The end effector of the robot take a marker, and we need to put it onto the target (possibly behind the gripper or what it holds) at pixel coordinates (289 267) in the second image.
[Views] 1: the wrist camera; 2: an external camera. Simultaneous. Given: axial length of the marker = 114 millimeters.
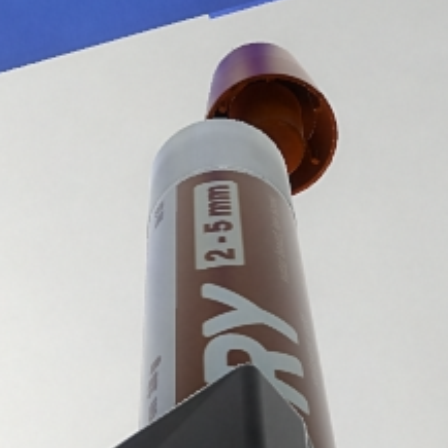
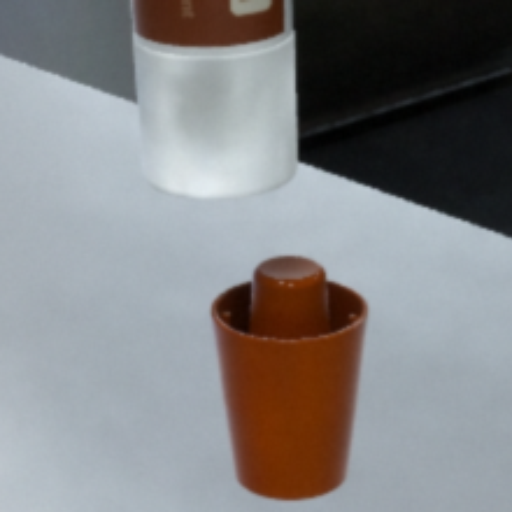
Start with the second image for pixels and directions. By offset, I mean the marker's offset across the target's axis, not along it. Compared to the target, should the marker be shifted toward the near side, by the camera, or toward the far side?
Toward the far side, 3 mm.
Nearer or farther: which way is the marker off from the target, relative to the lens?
Nearer
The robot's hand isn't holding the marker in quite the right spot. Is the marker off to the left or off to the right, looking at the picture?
It's off to the left.
